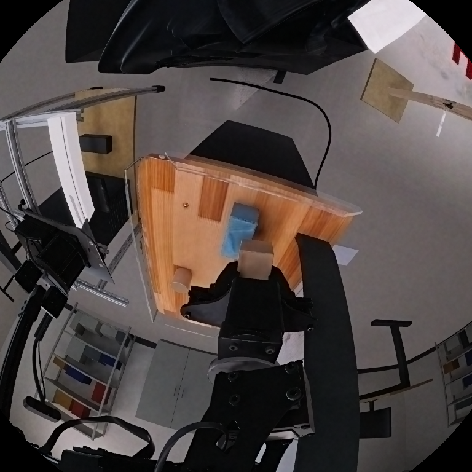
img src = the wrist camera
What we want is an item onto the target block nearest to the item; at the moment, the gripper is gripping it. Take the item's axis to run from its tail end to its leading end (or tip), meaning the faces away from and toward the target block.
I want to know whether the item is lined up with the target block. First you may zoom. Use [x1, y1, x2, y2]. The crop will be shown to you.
[180, 200, 300, 320]
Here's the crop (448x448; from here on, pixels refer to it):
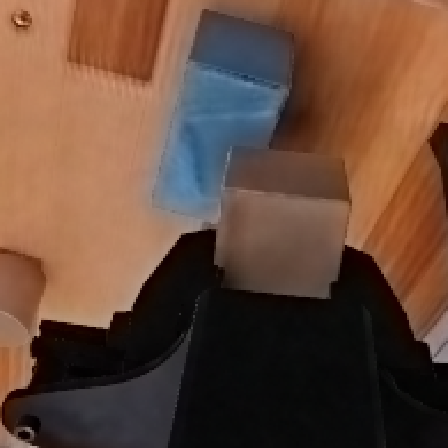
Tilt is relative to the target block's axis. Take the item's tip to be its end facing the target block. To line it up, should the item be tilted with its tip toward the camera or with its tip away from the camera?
Tilt it 22° with its tip toward the camera.
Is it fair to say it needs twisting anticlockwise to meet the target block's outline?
No
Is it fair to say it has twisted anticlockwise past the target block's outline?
Yes
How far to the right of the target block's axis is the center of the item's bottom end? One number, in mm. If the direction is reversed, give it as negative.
+20.6
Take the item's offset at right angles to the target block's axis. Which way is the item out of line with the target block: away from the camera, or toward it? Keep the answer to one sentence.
It is out of line away from the camera.
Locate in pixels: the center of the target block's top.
(213, 154)
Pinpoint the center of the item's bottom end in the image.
(273, 253)
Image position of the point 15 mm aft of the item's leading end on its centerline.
(271, 281)
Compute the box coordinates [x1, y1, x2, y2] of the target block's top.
[146, 60, 292, 231]
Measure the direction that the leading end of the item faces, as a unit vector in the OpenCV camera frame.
[0.11, -0.33, 0.94]
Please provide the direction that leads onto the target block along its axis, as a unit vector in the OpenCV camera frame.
[0.13, -0.66, 0.74]
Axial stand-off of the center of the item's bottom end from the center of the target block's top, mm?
27.8 mm
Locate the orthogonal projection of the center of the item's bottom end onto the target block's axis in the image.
(199, 225)
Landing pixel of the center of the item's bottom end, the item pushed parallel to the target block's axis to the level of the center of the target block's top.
(280, 182)
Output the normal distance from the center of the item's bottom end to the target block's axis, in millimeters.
22.0
